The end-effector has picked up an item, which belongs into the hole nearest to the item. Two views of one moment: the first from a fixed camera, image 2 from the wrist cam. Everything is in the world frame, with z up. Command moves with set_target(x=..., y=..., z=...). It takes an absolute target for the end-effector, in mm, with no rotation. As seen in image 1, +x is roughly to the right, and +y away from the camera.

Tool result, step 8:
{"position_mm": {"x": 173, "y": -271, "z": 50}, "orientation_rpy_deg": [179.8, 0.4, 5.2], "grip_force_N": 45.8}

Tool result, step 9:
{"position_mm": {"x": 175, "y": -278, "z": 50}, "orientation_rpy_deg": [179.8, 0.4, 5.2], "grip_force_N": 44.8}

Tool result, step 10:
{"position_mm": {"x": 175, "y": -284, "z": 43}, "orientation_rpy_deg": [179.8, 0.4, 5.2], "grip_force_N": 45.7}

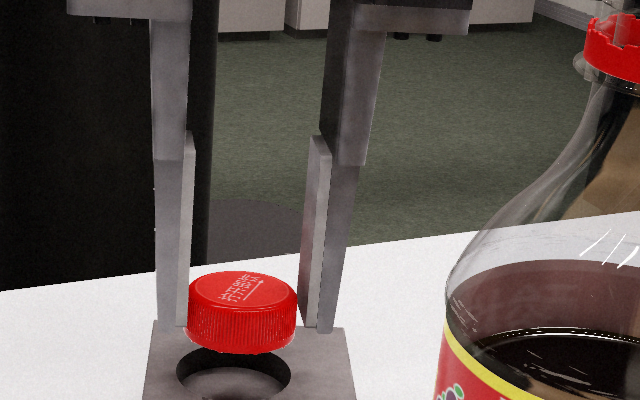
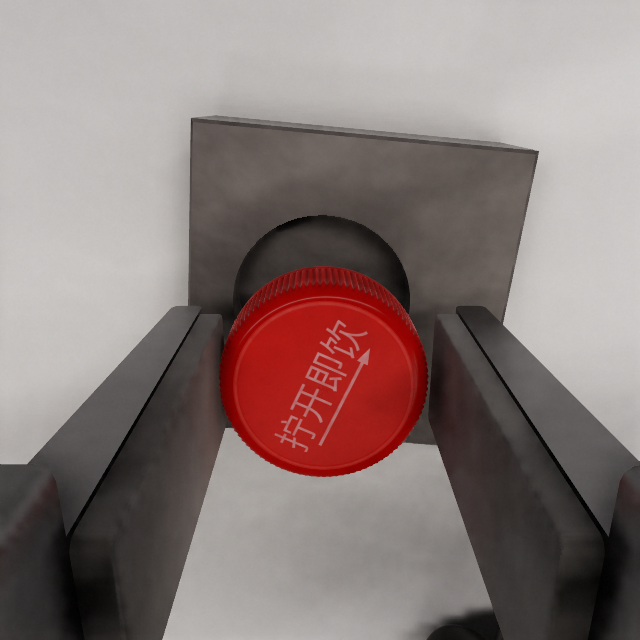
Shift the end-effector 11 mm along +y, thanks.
set_target(x=175, y=-273, z=43)
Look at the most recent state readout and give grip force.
45.7 N
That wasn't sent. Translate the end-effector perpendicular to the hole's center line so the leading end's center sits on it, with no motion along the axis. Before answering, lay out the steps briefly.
Now at {"x": 175, "y": -284, "z": 43}
Move by {"x": -1, "y": 4, "z": 0}
x: 175 - 1 = 174
y: -284 + 4 = -280
z: 43 + 0 = 43
Answer: set_target(x=174, y=-280, z=43)
